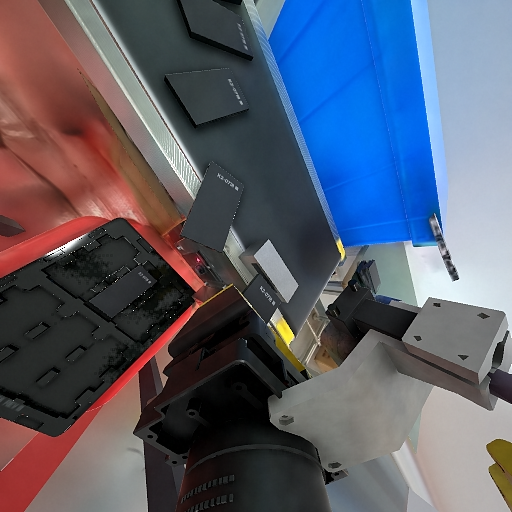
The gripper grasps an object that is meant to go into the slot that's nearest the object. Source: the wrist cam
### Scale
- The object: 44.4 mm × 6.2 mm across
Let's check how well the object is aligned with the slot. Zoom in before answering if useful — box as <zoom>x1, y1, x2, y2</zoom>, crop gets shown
<zoom>210, 240, 310, 340</zoom>
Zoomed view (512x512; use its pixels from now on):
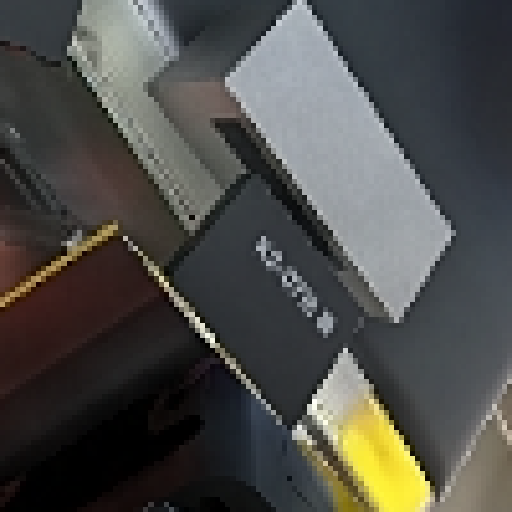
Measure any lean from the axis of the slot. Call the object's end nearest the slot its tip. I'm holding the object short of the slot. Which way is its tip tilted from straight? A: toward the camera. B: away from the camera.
B
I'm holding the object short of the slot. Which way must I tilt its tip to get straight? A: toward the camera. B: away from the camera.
A
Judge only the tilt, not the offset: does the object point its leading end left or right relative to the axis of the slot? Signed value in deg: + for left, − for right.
1
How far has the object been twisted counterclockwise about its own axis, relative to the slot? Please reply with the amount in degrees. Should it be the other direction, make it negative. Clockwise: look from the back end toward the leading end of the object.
6
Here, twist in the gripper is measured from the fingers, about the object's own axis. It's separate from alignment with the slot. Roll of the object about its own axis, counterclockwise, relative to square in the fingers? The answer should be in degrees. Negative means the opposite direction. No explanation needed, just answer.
1
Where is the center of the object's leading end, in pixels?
[304, 243]
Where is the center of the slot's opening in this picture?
[280, 197]
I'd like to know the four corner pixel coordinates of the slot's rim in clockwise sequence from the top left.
[209, 119], [238, 119], [349, 272], [318, 266]
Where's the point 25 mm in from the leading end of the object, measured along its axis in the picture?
[243, 330]
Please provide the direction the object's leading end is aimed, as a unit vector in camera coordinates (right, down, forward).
[0.56, -0.62, 0.55]
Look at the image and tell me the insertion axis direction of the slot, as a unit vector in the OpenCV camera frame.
[0.58, -0.65, 0.49]
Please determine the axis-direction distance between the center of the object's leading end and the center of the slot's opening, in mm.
5.5 mm
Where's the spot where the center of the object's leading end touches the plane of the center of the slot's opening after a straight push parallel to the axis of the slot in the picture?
[317, 225]
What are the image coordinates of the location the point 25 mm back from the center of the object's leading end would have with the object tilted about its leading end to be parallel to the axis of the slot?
[240, 331]
